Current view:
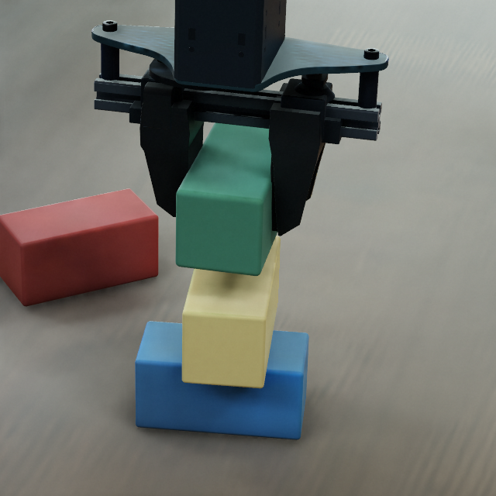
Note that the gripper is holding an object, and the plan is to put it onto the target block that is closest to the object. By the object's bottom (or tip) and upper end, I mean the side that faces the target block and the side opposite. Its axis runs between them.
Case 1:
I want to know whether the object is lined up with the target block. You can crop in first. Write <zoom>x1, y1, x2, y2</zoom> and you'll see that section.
<zoom>100, 100, 390, 390</zoom>
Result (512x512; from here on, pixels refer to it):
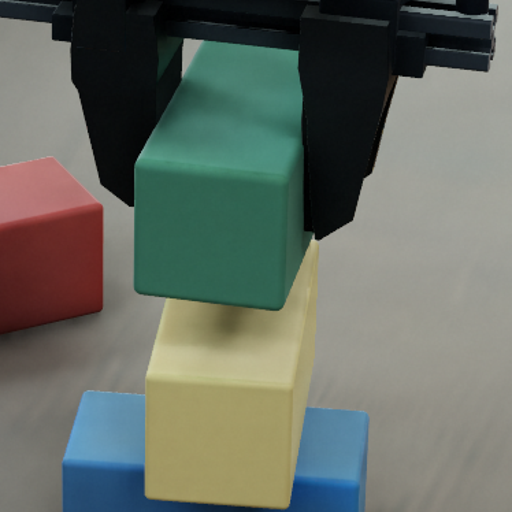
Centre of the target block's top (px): (235, 304)
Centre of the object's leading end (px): (238, 235)
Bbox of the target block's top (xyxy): [143, 228, 320, 386]
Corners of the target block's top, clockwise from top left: (181, 228), (320, 237), (294, 386), (143, 375)
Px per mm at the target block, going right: 4.9
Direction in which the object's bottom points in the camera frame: [-0.03, 0.88, 0.47]
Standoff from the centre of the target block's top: 13 mm
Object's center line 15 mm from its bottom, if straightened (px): (240, 170)
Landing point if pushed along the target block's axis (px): (237, 290)
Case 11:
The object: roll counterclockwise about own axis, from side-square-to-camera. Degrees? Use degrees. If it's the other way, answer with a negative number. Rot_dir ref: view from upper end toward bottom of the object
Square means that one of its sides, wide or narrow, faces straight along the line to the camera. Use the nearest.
-11.1
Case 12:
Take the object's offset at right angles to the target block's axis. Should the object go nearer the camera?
Yes
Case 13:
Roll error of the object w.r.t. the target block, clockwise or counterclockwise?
Clockwise
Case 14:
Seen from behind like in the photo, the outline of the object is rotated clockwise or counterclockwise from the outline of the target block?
clockwise
